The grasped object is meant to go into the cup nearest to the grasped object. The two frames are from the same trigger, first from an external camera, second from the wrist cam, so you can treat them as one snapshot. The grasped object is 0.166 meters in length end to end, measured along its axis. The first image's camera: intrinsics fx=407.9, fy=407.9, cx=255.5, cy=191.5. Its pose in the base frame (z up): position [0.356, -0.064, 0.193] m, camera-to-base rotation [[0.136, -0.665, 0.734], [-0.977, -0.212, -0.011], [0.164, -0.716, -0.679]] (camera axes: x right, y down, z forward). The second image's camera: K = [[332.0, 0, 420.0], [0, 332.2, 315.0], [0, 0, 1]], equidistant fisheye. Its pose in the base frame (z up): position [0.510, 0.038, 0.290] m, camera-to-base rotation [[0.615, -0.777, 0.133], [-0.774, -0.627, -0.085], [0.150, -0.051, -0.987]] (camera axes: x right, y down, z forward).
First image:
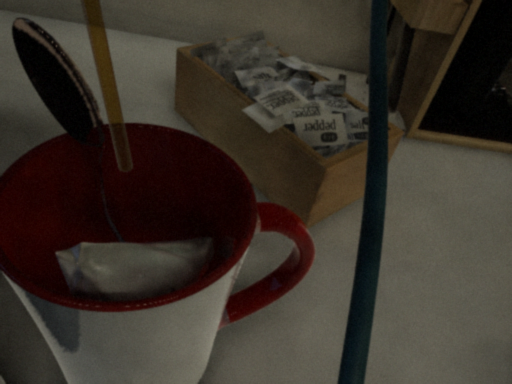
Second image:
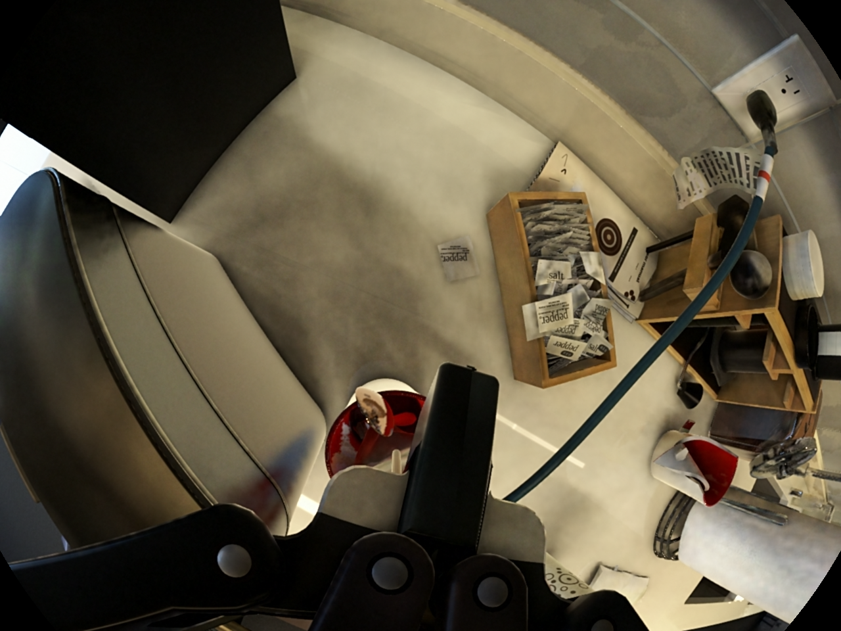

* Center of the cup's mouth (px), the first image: x=132, y=195
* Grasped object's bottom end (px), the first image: x=126, y=168
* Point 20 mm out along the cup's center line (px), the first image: x=129, y=150
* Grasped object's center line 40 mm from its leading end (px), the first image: x=101, y=55
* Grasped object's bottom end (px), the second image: x=396, y=452
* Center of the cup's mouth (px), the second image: x=395, y=458
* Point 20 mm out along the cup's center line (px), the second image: x=397, y=470
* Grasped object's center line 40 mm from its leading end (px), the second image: x=396, y=469
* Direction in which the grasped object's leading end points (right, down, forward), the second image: [-0.07, 0.20, 0.98]
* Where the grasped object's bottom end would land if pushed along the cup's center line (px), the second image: x=395, y=449
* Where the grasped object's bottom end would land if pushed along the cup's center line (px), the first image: x=127, y=183

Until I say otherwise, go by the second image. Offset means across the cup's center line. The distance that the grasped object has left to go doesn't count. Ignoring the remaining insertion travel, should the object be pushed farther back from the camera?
Yes.

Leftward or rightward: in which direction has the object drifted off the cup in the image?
Rightward

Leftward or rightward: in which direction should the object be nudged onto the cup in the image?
Leftward

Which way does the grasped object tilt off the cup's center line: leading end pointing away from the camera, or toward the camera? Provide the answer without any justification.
Away

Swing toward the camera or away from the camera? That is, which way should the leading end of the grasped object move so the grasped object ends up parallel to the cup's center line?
Toward

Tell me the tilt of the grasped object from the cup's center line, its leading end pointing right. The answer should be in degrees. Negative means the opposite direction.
2.8

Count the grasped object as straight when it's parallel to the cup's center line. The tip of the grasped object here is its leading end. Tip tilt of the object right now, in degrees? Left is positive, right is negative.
-2.8°
